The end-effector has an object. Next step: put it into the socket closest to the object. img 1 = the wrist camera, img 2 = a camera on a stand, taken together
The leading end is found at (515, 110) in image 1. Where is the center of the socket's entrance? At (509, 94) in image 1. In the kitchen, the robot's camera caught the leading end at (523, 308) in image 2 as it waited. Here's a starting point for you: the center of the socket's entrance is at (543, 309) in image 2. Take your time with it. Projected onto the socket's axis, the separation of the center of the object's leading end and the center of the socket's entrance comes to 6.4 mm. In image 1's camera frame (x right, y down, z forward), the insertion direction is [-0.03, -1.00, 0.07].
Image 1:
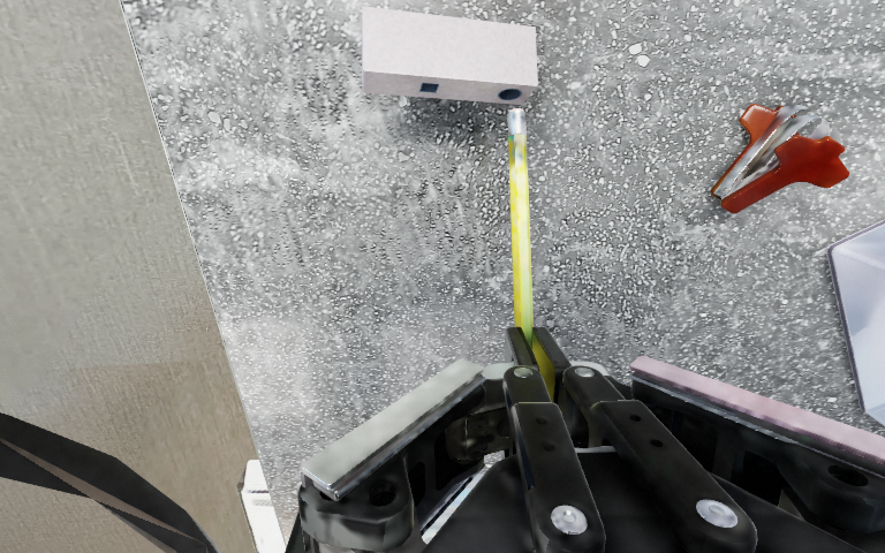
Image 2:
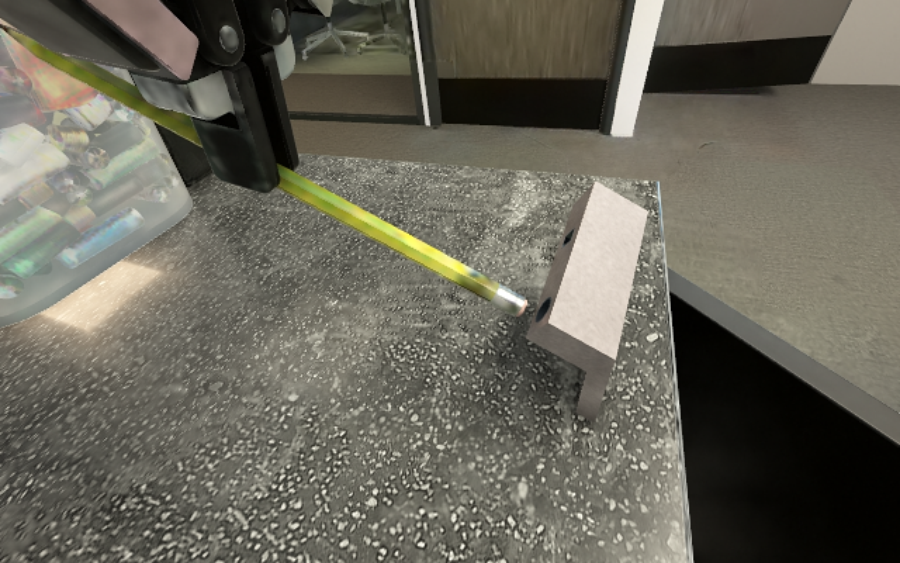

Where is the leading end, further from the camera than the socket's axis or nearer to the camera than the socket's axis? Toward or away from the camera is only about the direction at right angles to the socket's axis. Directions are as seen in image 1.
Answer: Further

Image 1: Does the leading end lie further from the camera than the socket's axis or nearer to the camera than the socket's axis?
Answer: Further

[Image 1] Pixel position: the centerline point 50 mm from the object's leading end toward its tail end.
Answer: (519, 228)

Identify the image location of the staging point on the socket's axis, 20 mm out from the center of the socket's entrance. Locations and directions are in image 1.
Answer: (511, 141)

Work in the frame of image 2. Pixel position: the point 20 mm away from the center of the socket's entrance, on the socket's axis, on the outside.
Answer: (493, 281)

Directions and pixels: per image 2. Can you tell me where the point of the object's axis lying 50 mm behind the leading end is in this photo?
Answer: (394, 238)

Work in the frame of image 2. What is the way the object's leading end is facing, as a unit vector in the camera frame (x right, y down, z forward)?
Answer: [0.88, 0.48, 0.04]

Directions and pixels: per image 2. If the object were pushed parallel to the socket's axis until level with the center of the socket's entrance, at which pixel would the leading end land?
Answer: (539, 317)

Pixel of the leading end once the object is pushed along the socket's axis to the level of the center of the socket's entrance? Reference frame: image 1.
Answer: (514, 96)

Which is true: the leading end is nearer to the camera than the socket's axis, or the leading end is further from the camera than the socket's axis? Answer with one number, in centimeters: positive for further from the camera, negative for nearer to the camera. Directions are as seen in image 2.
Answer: -0.1
